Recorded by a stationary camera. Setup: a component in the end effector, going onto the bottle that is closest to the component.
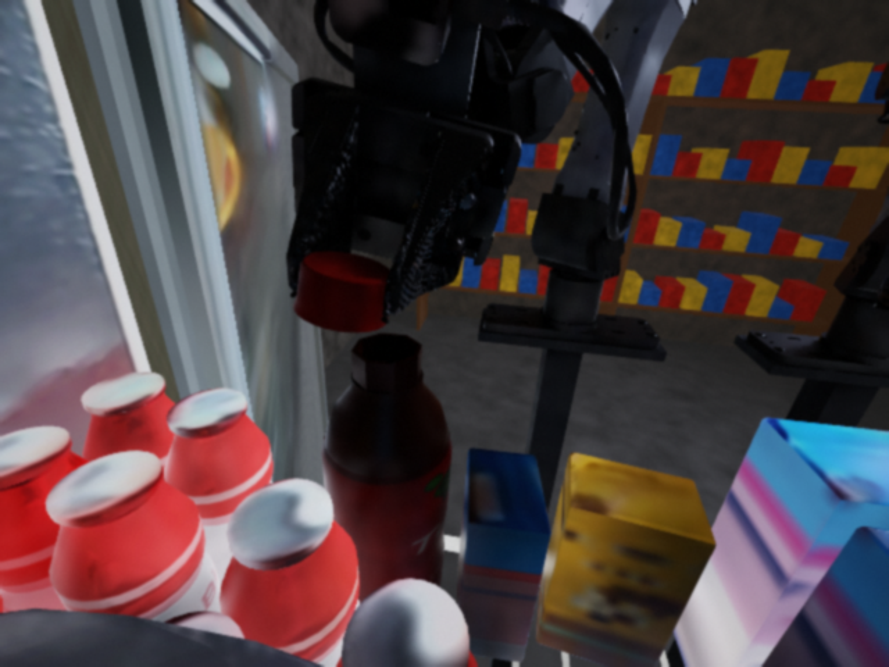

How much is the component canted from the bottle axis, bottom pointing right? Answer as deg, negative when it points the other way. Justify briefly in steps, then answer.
Bottom at [342, 310]
10 mm back along its center line: [346, 282]
If it were straight, that would be at [340, 282]
The difference has a component of 5.8 px right
At about 3.18 px/mm, that's 5.8 / 3.18 = 1.8 mm
Its back end leans asin(1.8 / 10) = 10° that way, so its bottom points left
Answer: -10
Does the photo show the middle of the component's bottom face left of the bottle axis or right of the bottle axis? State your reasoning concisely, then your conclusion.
Bottom at [342, 310], bottle at [387, 347]
Gap along the axis ≈ 13.5 mm
Pushed straight on, it lands at [344, 346]
Its miss has a component of 42.7 px left
Scale that way ≈ 2.92 px/mm
Offset = 42.7 / 2.92 = 14.6 mm
Answer: Left
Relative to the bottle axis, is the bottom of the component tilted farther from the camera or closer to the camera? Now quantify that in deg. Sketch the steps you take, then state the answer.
Bottom at [342, 310]
10 mm back along its center line: [346, 282]
If it were straight, that would be at [340, 282]
The difference has a component of 0.4 px closer to the camera
At about 0.97 px/mm, that's 0.4 / 0.97 = 0.4 mm
Its back end leans asin(0.4 / 10) = 2° that way, so its bottom points farther from the camera
Answer: Farther, 2 degrees
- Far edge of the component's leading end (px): [344, 293]
